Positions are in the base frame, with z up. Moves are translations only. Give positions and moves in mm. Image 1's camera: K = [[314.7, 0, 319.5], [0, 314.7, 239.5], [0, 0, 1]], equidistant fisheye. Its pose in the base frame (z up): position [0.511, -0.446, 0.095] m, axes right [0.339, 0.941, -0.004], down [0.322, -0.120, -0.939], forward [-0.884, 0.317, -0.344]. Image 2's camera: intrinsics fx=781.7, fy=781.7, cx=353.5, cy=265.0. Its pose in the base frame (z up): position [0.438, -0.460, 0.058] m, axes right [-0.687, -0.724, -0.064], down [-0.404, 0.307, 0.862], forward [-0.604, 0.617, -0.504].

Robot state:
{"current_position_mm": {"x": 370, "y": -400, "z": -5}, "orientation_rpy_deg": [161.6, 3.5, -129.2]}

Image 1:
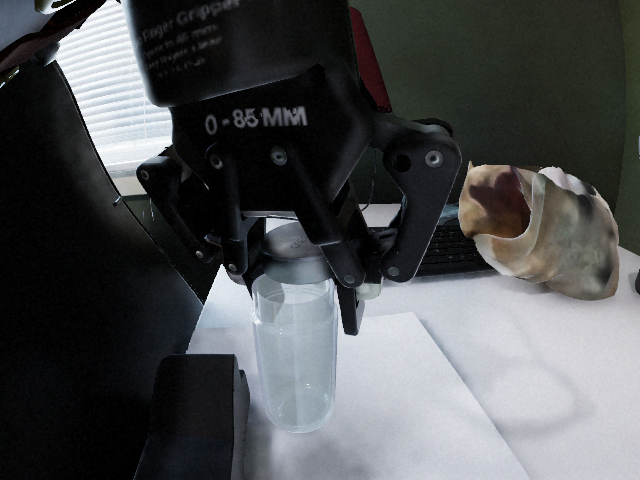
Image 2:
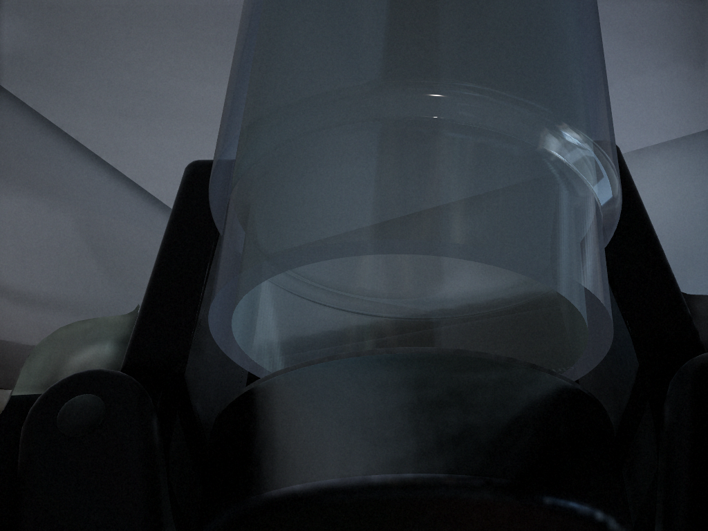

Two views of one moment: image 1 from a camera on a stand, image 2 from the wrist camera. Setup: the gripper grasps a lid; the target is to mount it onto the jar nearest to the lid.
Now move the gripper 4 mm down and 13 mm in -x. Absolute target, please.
{"x": 357, "y": -400, "z": -9}
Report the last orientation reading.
[161.6, 3.5, -129.2]
